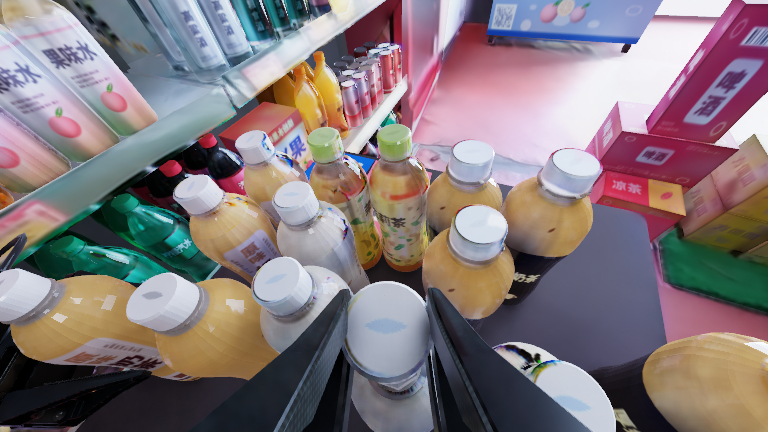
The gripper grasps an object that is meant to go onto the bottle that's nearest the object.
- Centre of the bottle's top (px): [394, 354]
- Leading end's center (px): [388, 335]
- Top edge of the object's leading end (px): [388, 294]
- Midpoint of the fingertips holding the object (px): [387, 303]
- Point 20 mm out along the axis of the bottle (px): [392, 345]
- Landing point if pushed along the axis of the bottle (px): [393, 351]
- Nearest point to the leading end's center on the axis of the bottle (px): [390, 339]
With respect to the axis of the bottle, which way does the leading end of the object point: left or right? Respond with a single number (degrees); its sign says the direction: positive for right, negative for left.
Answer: 0
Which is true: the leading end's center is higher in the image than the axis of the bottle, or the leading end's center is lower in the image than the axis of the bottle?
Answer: Higher
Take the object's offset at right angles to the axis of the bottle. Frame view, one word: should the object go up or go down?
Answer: down
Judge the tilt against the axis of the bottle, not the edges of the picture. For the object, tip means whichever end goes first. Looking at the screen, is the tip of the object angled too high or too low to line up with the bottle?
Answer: Too high
